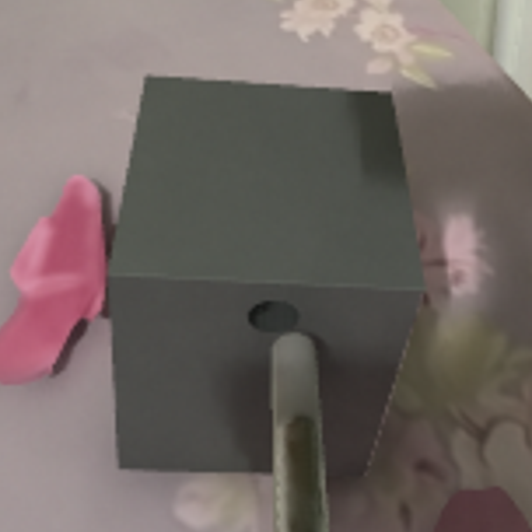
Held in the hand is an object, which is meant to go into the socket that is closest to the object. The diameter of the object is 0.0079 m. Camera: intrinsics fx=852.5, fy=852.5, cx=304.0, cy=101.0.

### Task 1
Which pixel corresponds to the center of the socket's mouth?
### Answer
(273, 317)
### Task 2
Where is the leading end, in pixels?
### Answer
(293, 349)
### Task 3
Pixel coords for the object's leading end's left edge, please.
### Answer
(272, 350)
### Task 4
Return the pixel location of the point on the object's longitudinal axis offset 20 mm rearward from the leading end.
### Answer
(297, 434)
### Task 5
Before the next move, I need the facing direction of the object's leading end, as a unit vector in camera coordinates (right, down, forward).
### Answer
[-0.04, -0.43, 0.90]
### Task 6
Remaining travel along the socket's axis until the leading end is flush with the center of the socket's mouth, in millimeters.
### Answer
5.1 mm
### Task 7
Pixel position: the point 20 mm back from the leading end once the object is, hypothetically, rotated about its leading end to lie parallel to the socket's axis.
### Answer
(295, 452)
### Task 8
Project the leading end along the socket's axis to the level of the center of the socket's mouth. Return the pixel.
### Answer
(293, 326)
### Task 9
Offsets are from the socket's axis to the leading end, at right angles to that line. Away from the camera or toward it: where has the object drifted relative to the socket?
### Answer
Away from it
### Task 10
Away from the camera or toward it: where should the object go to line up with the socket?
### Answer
Toward it
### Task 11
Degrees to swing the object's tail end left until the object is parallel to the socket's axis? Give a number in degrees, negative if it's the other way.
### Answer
1
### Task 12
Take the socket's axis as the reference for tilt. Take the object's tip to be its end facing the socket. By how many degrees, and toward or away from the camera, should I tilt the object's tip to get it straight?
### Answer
14 degrees, toward the camera.
